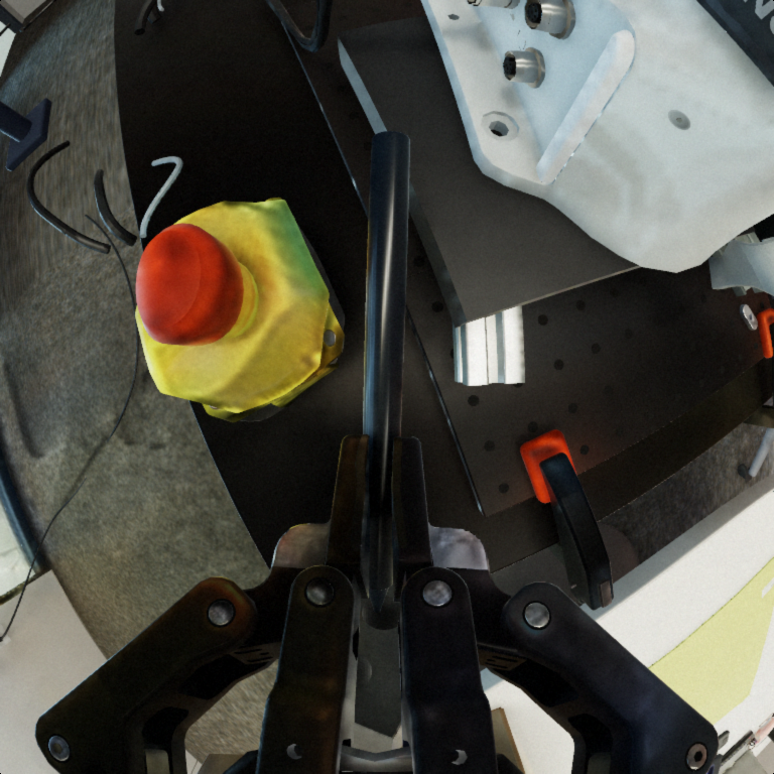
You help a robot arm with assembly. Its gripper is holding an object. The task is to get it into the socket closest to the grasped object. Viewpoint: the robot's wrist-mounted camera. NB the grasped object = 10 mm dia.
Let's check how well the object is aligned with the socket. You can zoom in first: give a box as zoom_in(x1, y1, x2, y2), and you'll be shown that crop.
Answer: zoom_in(300, 550, 440, 690)
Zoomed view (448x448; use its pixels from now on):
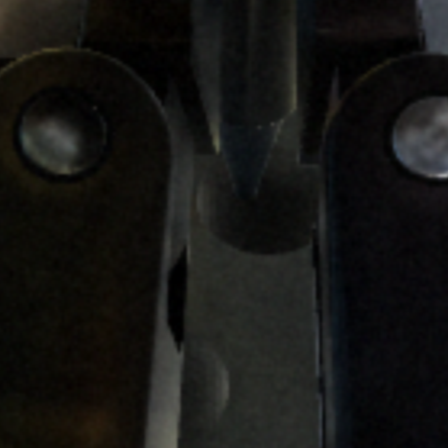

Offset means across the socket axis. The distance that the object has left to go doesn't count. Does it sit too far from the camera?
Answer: No.

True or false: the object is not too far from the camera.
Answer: True

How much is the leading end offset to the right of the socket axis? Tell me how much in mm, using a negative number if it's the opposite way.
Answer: -2.4

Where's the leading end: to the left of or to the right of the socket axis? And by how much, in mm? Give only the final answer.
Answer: Left, 2.4 mm

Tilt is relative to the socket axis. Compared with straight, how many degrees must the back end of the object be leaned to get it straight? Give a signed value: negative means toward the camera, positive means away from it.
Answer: -9.6°

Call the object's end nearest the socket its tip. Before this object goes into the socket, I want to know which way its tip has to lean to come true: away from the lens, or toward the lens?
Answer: Away from the lens

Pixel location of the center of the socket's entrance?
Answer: [267, 198]

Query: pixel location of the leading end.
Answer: [245, 195]

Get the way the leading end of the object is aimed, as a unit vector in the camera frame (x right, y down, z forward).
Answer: [-0.03, 0.98, 0.20]

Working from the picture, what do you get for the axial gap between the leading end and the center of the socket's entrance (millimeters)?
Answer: 3.1 mm

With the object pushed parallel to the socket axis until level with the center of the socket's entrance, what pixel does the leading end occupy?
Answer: [245, 210]
